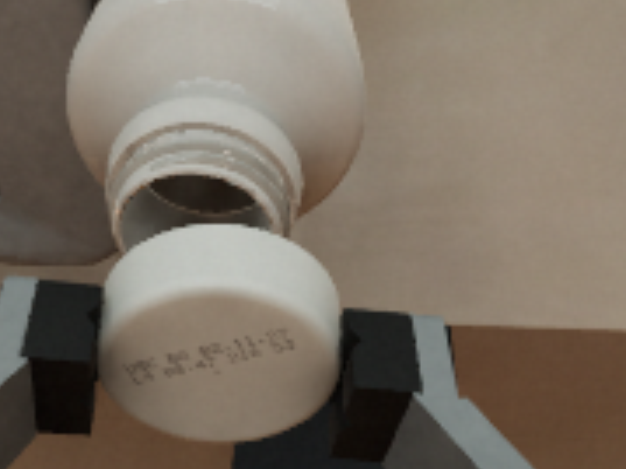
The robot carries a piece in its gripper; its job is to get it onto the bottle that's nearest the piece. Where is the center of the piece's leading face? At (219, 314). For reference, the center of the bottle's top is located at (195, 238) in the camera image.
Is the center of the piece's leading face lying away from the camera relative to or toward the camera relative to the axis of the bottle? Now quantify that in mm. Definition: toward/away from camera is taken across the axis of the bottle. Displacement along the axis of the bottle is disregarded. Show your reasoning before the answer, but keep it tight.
Leading end at (219, 314), bottle at (195, 238)
Gap along the axis ≈ 29.8 mm
Pushed straight on, it lands at (233, 196)
Its miss has a component of 45.7 px toward the camera
Scale that way ≈ 4.05 px/mm
Offset = 45.7 / 4.05 = 11.3 mm
So: toward, 11.3 mm
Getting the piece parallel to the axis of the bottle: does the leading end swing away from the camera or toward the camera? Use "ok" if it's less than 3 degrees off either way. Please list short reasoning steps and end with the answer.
If it were straight, the piece would be seen about 47° from end-on
It's seen about 46° from end-on
Its back end leans 47 - 46 = 1° toward the camera, so its leading end points away from the camera
So: ok
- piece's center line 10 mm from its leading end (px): (217, 360)
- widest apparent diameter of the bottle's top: 171 px
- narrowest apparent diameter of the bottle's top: 128 px
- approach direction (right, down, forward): [0.11, -0.76, 0.64]
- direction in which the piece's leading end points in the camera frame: [0.05, -0.75, 0.66]
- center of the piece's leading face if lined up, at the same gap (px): (178, 353)
